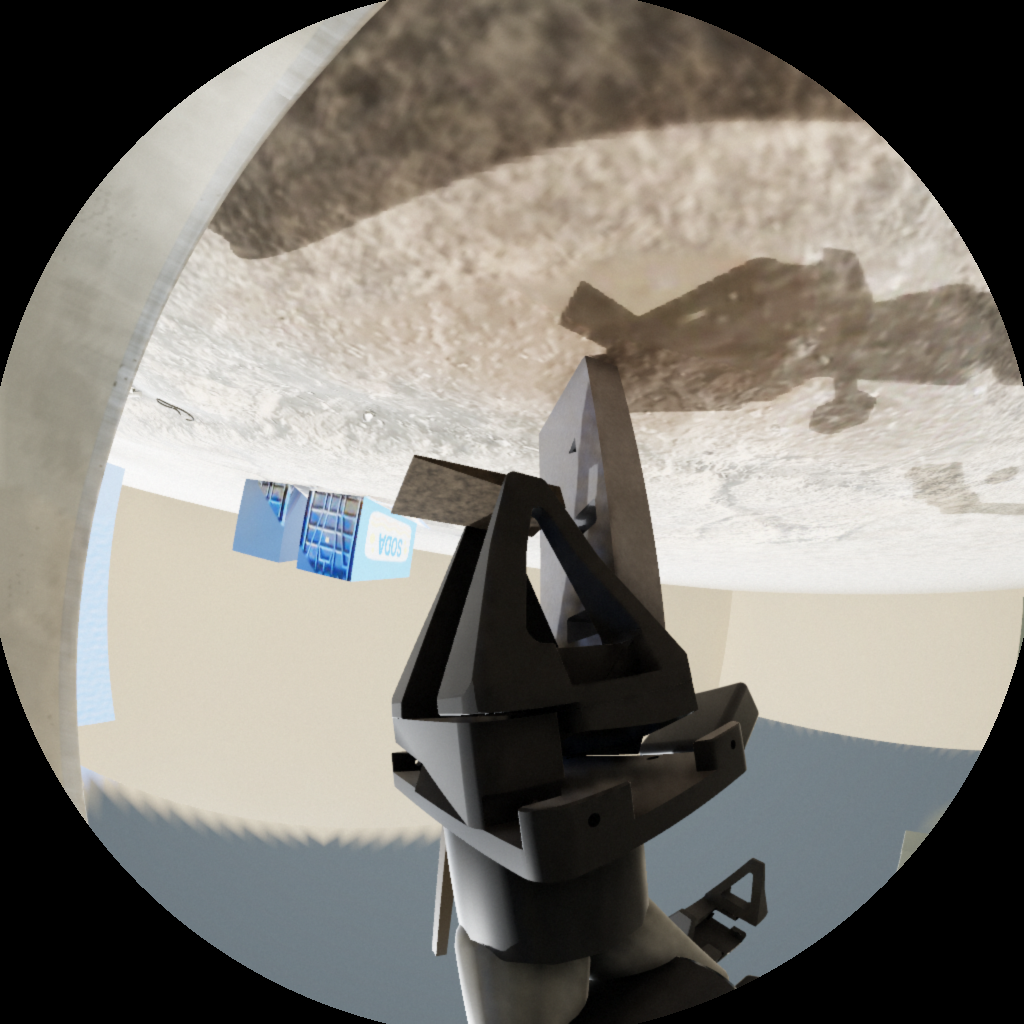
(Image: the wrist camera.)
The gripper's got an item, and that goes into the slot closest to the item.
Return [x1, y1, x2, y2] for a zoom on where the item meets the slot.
[300, 310, 640, 650]
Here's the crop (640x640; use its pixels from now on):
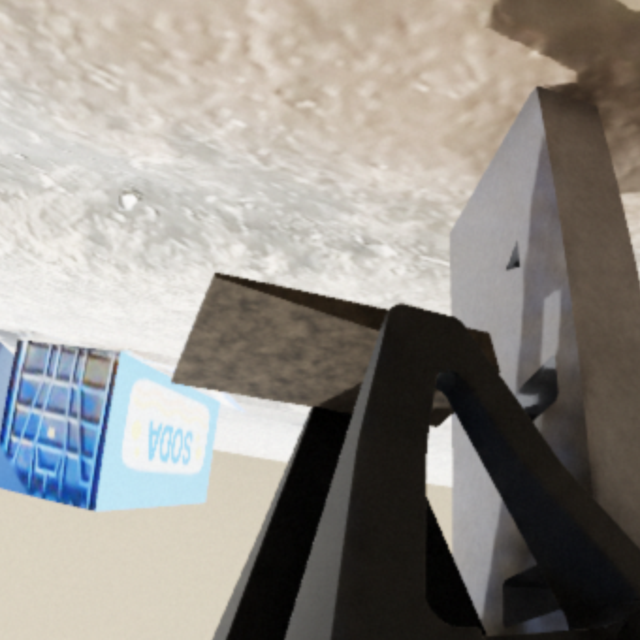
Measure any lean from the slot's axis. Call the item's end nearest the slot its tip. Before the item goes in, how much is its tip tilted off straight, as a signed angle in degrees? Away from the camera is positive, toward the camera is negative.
+13°
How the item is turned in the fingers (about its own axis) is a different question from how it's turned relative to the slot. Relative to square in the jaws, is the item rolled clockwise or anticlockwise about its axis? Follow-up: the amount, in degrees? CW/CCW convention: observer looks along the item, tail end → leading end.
0 degrees
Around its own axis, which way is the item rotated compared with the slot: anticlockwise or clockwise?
Anticlockwise
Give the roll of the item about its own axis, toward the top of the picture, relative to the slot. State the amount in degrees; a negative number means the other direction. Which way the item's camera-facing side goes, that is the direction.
4
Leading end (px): (463, 382)
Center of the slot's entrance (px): (525, 405)
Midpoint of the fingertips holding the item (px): (383, 356)
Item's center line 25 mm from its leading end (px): (353, 362)
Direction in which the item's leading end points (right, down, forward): [0.88, 0.15, 0.46]
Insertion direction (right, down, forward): [0.95, 0.17, 0.25]
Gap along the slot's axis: 14 mm
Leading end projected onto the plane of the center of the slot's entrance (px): (526, 394)
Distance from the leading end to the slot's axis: 2 mm
